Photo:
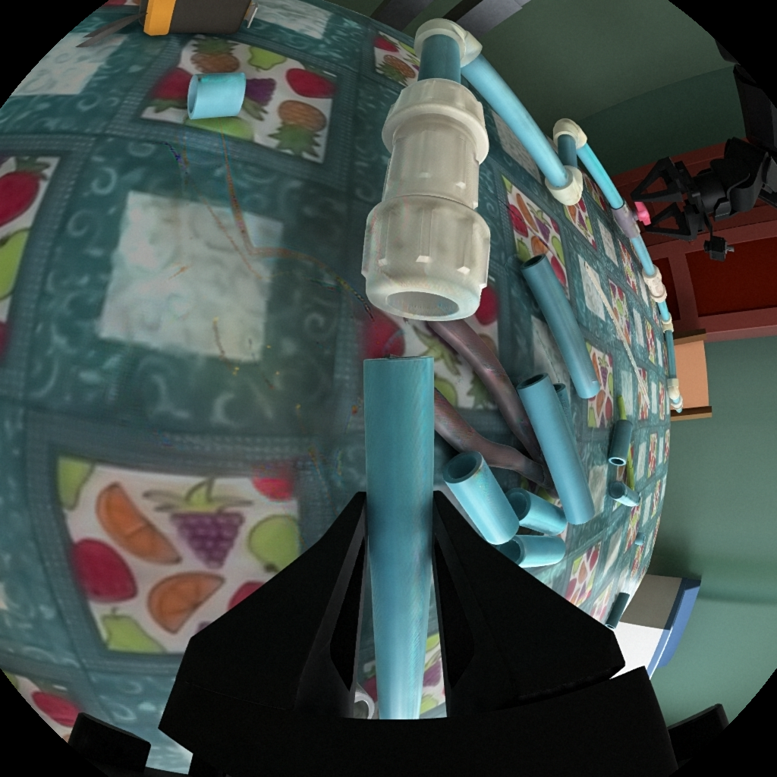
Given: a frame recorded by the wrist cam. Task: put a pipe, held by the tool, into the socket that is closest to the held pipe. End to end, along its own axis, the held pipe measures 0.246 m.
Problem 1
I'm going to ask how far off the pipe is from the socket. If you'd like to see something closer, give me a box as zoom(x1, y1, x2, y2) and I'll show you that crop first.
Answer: zoom(240, 250, 620, 630)
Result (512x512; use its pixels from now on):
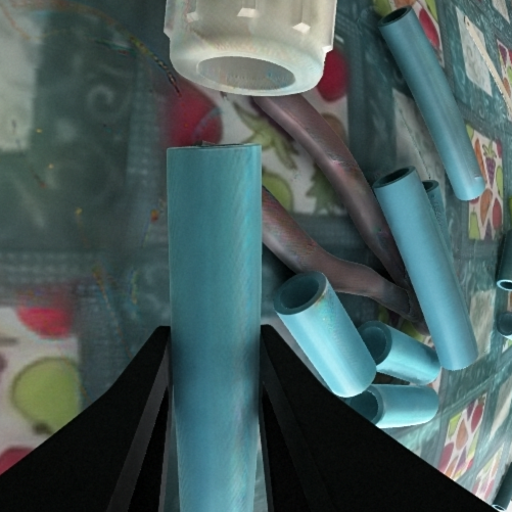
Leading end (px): [213, 143]
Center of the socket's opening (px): [245, 75]
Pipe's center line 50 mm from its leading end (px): [215, 353]
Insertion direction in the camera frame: [0.12, -0.99, 0.08]
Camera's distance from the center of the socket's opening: 10.2 cm
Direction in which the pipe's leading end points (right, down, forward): [-0.01, -1.00, -0.08]
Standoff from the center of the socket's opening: 16.5 mm
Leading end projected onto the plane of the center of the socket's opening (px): [222, 72]
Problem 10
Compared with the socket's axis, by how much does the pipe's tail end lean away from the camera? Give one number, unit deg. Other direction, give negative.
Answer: 10
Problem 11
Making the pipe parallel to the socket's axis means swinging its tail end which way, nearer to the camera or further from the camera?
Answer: Nearer
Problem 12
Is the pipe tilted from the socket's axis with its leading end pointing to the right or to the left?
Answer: Left
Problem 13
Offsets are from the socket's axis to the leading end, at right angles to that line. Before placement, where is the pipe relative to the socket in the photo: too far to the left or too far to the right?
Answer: It's too far to the left.
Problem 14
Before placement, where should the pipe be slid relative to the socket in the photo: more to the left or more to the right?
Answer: It should be slid more to the right.
